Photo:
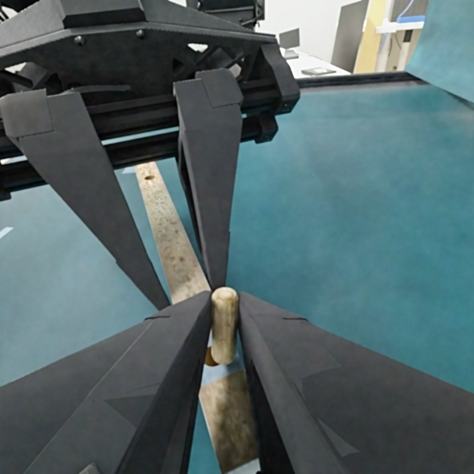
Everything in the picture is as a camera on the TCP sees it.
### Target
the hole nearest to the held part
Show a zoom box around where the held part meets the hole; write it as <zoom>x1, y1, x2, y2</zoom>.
<zoom>170, 290, 300, 420</zoom>
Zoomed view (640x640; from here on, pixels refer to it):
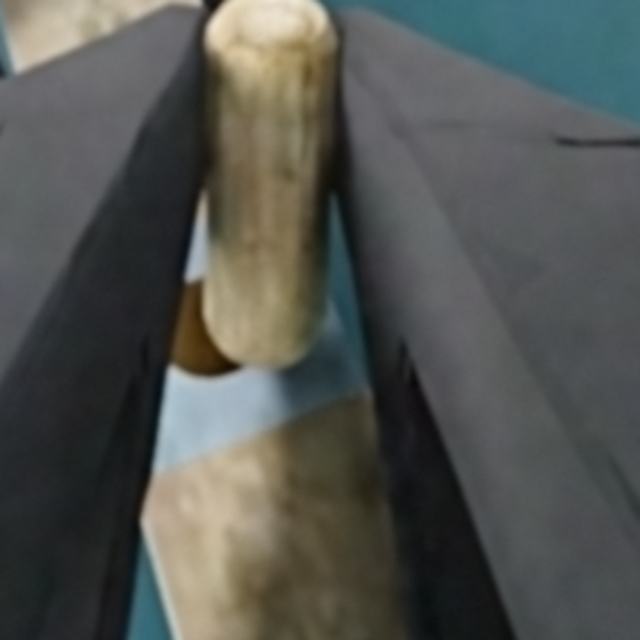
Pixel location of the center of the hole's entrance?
(214, 325)
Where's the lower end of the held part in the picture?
(266, 332)
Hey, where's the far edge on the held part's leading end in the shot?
(255, 288)
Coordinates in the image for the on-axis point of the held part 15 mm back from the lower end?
(269, 150)
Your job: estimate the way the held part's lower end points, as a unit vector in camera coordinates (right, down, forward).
[-0.03, 0.92, 0.40]
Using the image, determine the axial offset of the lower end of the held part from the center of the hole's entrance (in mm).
2.9
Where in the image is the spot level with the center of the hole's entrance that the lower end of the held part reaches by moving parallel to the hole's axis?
(270, 356)
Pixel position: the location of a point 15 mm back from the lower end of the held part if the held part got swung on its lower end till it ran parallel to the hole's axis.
(242, 192)
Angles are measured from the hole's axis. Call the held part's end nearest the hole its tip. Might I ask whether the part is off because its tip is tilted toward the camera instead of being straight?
Yes
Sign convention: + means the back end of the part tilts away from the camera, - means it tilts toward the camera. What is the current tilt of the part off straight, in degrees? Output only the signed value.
+12
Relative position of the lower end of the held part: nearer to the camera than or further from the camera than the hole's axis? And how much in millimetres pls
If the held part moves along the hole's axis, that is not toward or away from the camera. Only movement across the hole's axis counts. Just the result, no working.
3.3 mm nearer
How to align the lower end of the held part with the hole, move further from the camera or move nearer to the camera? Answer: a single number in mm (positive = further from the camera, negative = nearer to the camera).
3.3
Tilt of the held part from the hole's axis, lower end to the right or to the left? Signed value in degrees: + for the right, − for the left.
-8
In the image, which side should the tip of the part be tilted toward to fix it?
Right
